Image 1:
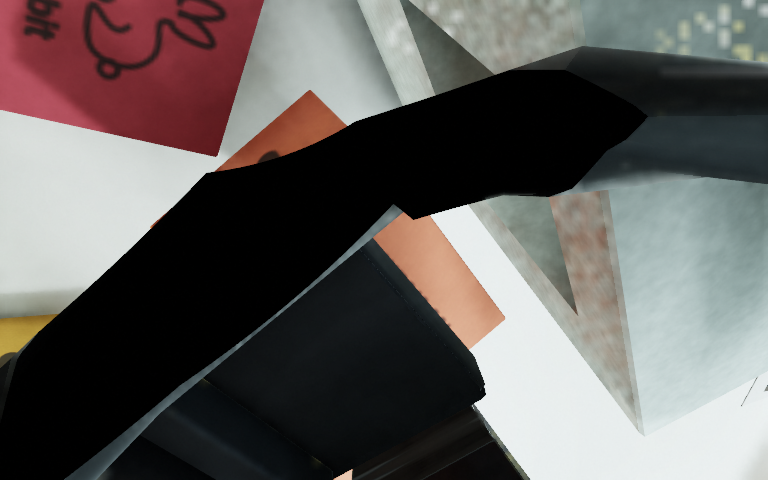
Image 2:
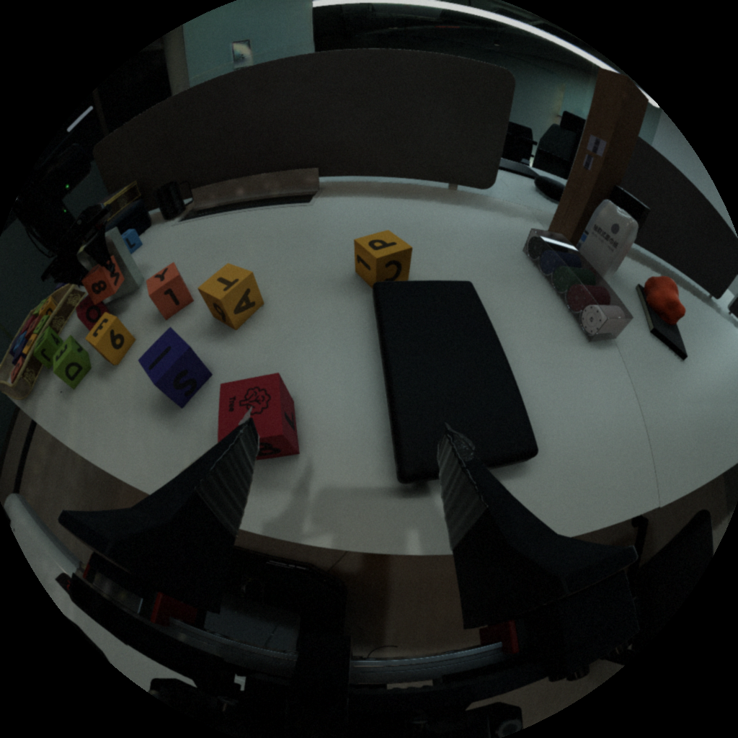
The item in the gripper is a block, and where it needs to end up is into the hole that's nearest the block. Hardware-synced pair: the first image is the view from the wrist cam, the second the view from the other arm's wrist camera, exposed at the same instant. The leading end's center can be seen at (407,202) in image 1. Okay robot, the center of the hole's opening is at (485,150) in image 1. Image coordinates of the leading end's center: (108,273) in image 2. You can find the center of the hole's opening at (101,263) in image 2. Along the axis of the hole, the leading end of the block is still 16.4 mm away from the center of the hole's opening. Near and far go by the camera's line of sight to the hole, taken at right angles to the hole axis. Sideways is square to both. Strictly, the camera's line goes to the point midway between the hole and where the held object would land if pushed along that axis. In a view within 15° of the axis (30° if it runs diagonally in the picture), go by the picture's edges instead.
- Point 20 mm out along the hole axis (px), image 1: (392,201)
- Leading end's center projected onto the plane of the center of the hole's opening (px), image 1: (470,167)
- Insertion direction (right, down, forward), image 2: [-0.25, -0.82, 0.52]
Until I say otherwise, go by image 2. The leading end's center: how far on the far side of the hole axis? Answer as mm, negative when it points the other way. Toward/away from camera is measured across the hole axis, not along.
-9
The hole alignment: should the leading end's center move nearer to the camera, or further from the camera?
Further
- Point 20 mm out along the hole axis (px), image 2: (97,270)
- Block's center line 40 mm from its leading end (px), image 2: (100,284)
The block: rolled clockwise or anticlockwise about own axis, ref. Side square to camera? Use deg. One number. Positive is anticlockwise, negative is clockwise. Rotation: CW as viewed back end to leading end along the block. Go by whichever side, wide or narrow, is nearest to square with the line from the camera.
-19
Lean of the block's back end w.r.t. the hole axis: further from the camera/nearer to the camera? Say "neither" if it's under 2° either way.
Nearer
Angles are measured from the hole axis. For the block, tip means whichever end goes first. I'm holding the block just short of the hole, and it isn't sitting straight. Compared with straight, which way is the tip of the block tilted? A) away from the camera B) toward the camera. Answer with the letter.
A
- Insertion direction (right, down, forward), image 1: [0.88, -0.48, -0.02]
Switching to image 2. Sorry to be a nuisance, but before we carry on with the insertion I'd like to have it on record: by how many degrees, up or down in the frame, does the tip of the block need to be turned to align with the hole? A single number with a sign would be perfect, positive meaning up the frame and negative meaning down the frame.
+4°
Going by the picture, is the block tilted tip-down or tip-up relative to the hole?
tip-down
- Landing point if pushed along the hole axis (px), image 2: (112,267)
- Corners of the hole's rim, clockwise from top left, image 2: (86,257), (104,247), (117,269), (99,278)
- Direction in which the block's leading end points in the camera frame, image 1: [0.76, -0.65, -0.01]
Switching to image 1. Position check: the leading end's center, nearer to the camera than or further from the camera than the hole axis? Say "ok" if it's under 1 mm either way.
Further
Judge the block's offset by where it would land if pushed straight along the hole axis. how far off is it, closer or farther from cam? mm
farther, 24 mm
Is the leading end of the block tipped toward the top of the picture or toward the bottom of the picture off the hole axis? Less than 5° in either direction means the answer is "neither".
Up
